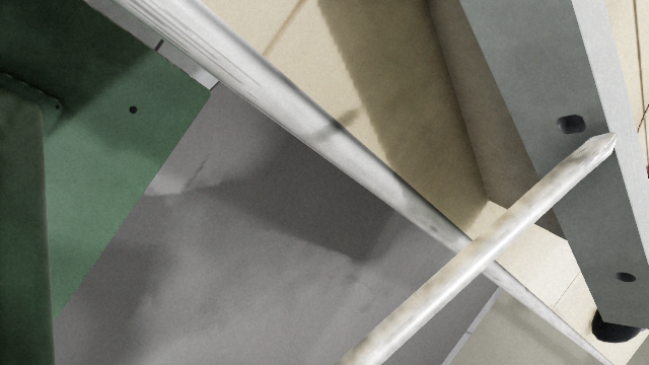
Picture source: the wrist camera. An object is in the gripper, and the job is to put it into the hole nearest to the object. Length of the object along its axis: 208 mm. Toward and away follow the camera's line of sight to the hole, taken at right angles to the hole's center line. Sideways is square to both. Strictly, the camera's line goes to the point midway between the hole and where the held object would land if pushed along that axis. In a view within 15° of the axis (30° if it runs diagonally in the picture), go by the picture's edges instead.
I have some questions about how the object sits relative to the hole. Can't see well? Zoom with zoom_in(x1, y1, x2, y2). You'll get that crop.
zoom_in(499, 70, 649, 220)
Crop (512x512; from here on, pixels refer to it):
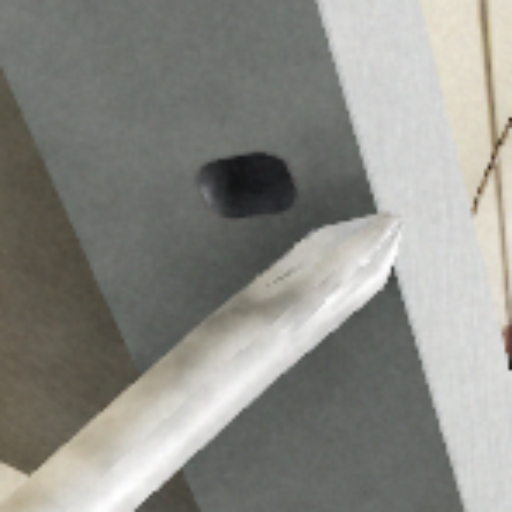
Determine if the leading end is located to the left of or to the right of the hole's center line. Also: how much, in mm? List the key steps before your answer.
Leading end at (393, 218), hole at (246, 187)
Gap along the axis ≈ 4.6 mm
Pushed straight in, it lands at (399, 173)
Its miss has a component of 149.3 px to the right
Scale that way ≈ 16.51 px/mm
Offset = 149.3 / 16.51 = 9.0 mm
=> 9.0 mm right
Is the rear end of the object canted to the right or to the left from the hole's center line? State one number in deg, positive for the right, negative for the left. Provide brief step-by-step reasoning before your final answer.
Leading end at (393, 218)
20 mm back along its center line: (203, 389)
If it were straight, that would be at (365, 441)
The difference has a component of 168.0 px to the left
At about 18.82 px/mm, that's 168.0 / 18.82 = 8.9 mm
Its rear end leans asin(8.9 / 20) = 26° that way, so its leading end points to the right
=> -26
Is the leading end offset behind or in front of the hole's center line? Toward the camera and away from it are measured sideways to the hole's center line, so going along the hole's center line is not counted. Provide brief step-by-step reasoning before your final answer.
Leading end at (393, 218), hole at (246, 187)
Gap along the axis ≈ 4.6 mm
Pushed straight in, it lands at (399, 173)
Its miss has a component of 21.2 px toward the viewer
Scale that way ≈ 10.51 px/mm
Offset = 21.2 / 10.51 = 2.0 mm
=> in front
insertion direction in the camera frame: [0.45, -0.75, 0.49]
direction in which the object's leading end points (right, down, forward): [0.78, -0.59, 0.21]
